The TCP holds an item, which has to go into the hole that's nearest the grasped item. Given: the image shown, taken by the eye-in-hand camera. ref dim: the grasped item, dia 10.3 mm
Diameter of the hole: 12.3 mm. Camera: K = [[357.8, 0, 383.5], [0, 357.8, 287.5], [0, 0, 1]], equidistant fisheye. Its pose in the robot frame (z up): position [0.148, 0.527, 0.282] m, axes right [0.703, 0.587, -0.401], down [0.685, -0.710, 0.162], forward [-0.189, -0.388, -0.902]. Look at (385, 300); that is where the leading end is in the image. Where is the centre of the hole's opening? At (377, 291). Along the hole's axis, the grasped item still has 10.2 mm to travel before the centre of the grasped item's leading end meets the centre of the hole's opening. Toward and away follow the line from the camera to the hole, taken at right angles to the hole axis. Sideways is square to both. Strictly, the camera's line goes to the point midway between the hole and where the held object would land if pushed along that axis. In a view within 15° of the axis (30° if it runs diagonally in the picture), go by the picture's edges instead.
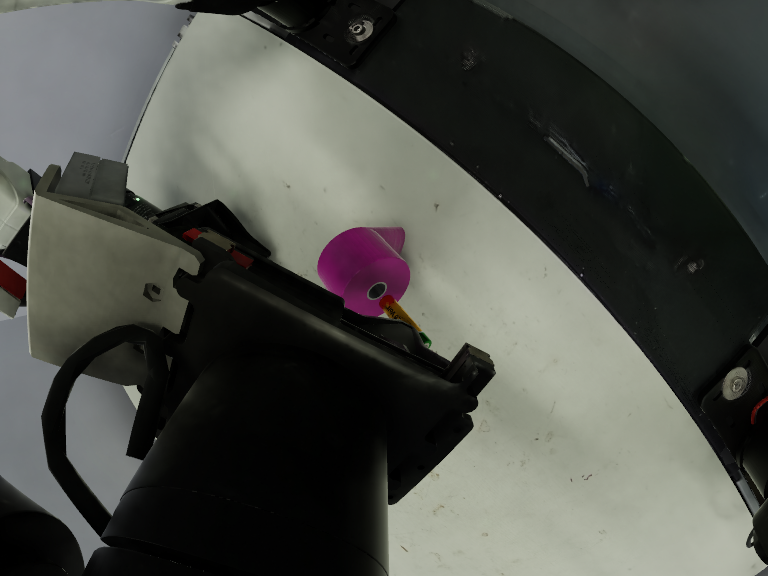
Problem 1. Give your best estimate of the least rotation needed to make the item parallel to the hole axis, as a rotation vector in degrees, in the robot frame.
[1, 2, -2]
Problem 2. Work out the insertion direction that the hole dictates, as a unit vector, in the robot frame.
[-0.90, -0.10, -0.43]
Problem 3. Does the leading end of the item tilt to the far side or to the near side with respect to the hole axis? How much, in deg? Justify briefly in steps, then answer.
If it were straight, the item would be seen about 55° from end-on
It's seen about 52° from end-on
Its back end leans 55 - 52 = 3° to the near side, so its leading end points to the far side
=> 3° to the far side
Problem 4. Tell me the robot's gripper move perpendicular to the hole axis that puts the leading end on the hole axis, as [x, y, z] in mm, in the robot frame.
[0.0, -0.3, 0.1]
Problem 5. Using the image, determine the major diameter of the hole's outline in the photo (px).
19
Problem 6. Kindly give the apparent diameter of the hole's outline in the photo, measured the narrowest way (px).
12
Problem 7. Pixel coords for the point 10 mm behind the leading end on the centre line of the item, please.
(394, 310)
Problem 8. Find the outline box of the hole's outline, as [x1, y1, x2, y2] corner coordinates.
[368, 283, 385, 298]
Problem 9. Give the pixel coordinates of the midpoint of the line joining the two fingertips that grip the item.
(389, 323)
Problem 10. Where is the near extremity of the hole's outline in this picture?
(373, 286)
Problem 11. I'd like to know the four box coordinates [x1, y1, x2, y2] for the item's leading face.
[378, 294, 392, 307]
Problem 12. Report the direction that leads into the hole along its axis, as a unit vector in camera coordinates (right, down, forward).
[-0.51, -0.62, 0.60]
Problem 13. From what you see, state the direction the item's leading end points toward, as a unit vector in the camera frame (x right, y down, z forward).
[-0.50, -0.58, 0.64]
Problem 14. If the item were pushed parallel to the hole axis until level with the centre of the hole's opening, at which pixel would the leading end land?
(377, 290)
